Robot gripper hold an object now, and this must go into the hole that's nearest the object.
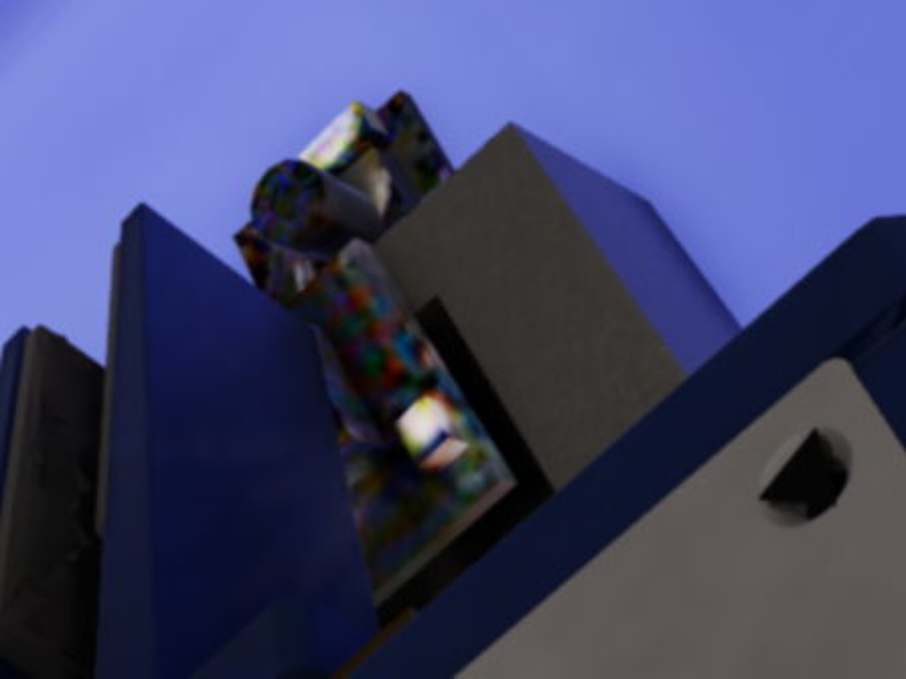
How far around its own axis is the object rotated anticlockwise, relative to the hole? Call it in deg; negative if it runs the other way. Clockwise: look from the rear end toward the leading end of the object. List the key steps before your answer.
Across its leading end, its midline runs from (227, 551) to (438, 355)
Matched to the hole, that would run from (225, 546) to (441, 361)
So it's rolled about 2° anticlockwise
So: 2
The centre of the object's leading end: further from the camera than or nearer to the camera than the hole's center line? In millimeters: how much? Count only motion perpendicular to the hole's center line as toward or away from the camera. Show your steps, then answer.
Leading end at (330, 456), hole at (389, 533)
Gap along the axis ≈ 1.4 mm
Pushed straight in, it lands at (337, 457)
Its miss has a component of 66.5 px further from the camera
Scale that way ≈ 6.85 px/mm
Offset = 66.5 / 6.85 = 9.7 mm
So: 9.7 mm further
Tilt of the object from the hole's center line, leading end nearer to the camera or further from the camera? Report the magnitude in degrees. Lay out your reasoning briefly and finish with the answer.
If it were straight, the object would be seen about 37° from end-on
It's seen about 39° from end-on
Its rear end leans 39 - 37 = 2° further from the camera, so its leading end points nearer to the camera
So: 2 degrees nearer
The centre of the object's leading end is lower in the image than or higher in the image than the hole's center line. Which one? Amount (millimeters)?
7.2 mm higher
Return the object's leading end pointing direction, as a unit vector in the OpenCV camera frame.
[0.63, 0.33, 0.70]
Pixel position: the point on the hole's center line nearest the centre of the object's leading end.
(383, 531)
